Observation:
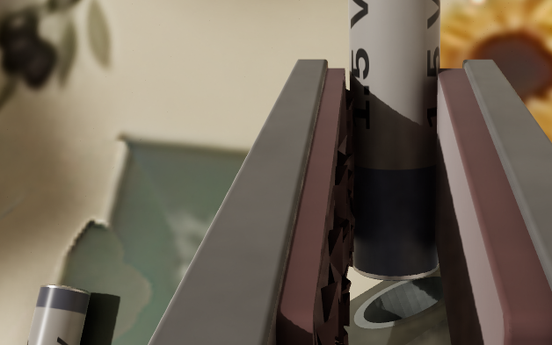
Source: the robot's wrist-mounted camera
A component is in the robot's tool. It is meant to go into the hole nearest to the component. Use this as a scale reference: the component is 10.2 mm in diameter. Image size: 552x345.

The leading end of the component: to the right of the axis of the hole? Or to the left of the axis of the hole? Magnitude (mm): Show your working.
Leading end at (395, 277), hole at (406, 298)
Gap along the axis ≈ 3.2 mm
Pushed straight in, it lands at (405, 300)
Its miss has a component of 2.1 px left
Scale that way ≈ 8.29 px/mm
Offset = 2.1 / 8.29 = 0.3 mm
So: left, 0.3 mm
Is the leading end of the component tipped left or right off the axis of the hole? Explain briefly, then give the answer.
Leading end at (395, 277)
30 mm back along its center line: (394, 21)
If it were straight, that would be at (298, 39)
The difference has a component of 95.5 px right
At about 9.0 px/mm, that's 95.5 / 9.0 = 10.6 mm
Its rear end leans asin(10.6 / 30) = 21° that way, so its leading end points left
So: left
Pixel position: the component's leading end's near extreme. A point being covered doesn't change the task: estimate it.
(401, 292)
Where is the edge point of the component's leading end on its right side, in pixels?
(437, 275)
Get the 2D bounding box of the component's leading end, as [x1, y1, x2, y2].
[352, 263, 438, 292]
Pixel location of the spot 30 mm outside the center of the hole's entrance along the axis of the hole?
(311, 65)
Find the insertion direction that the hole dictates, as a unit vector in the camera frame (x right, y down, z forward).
[0.36, 0.90, 0.24]
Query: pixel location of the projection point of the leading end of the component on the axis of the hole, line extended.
(397, 275)
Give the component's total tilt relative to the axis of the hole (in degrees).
21 deg
